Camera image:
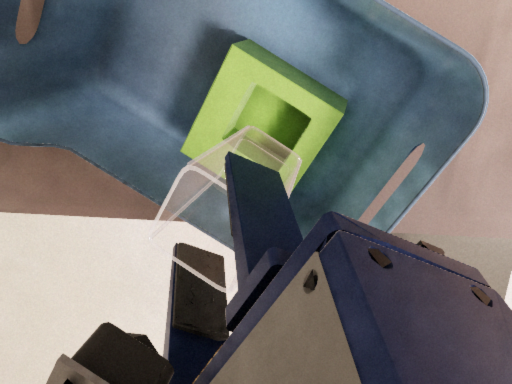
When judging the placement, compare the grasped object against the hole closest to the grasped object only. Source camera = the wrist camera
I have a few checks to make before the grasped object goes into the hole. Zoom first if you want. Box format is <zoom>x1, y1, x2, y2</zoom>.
<zoom>140, 20, 410, 290</zoom>
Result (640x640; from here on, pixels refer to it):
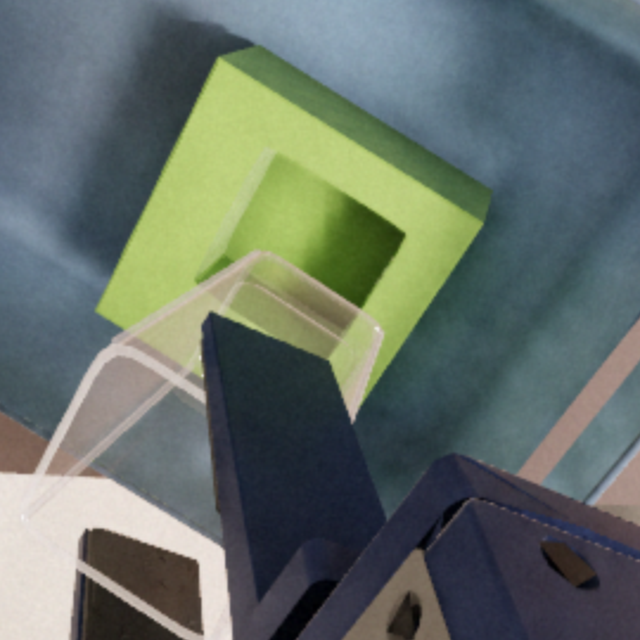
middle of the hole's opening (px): (295, 259)
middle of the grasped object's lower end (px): (286, 345)
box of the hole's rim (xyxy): [189, 142, 410, 367]
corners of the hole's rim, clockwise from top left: (264, 142), (410, 233), (324, 367), (189, 283)
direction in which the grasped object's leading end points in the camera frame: [0.26, -0.38, 0.89]
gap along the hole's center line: 7.4 mm
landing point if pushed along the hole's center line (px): (292, 336)
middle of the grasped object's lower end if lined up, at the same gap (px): (289, 267)

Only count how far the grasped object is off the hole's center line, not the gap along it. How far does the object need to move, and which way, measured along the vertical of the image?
21.7 mm toward the top

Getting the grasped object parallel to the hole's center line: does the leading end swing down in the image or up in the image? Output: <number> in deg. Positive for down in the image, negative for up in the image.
-1

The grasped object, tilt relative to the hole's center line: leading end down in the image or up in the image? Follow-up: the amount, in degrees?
down, 1°

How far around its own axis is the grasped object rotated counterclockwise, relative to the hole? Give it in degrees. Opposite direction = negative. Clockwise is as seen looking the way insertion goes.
-1
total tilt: 1°
